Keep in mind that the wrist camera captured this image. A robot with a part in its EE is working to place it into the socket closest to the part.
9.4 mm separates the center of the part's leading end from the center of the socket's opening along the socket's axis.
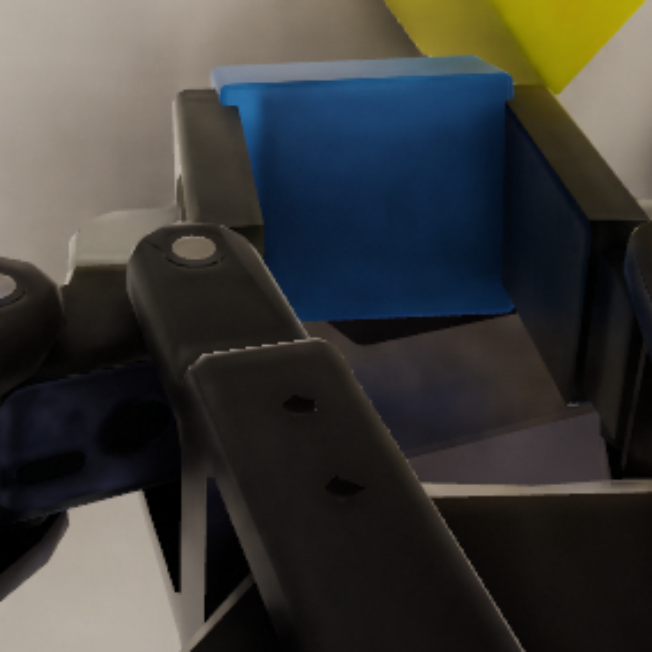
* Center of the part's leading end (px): (359, 300)
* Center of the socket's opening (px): (443, 295)
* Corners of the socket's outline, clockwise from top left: (292, 295), (515, 251), (599, 295), (359, 347)
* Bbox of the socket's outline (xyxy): [292, 251, 599, 347]
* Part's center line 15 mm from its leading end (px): (356, 183)
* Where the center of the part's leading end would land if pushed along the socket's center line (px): (360, 369)
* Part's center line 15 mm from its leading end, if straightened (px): (357, 186)
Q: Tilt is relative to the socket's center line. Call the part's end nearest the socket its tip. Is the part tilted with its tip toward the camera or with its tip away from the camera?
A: It's tilted 4° with its tip toward the camera.
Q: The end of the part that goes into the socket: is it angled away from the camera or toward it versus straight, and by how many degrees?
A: Toward the camera, 4°
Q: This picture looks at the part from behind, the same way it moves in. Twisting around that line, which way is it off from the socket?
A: Clockwise.
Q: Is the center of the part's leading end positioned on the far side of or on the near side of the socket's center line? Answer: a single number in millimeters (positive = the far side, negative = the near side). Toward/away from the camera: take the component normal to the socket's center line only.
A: -24.8
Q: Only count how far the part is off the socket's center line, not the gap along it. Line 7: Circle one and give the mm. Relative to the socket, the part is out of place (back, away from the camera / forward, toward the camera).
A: Forward, toward the camera, 24.8 mm
